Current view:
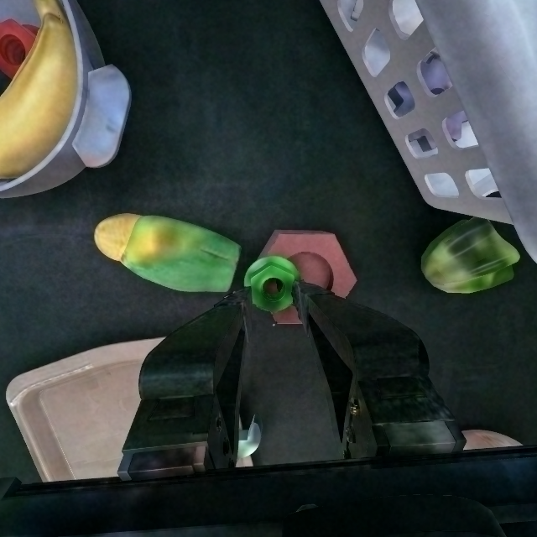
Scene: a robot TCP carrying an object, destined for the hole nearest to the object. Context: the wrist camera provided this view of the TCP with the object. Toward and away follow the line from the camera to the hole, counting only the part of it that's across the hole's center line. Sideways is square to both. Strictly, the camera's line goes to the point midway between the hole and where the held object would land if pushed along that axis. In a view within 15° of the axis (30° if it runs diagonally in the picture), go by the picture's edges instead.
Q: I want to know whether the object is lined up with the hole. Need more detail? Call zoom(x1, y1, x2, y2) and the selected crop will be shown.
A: zoom(180, 200, 380, 400)
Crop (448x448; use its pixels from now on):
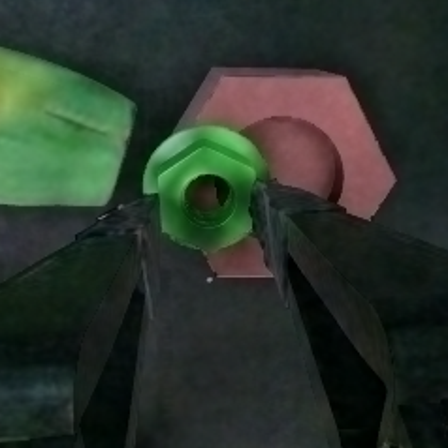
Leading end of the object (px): (206, 187)
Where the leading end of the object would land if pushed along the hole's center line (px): (206, 186)
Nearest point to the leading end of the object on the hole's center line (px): (280, 181)
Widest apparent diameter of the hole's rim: 130 px
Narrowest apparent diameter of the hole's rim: 123 px
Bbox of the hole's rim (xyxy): [215, 116, 343, 241]
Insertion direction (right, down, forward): [-0.06, -0.20, 0.98]
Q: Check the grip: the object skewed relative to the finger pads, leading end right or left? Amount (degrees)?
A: 0°
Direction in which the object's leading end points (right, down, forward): [-0.01, -0.17, 0.98]
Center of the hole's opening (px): (279, 180)
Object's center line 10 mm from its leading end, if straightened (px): (209, 198)
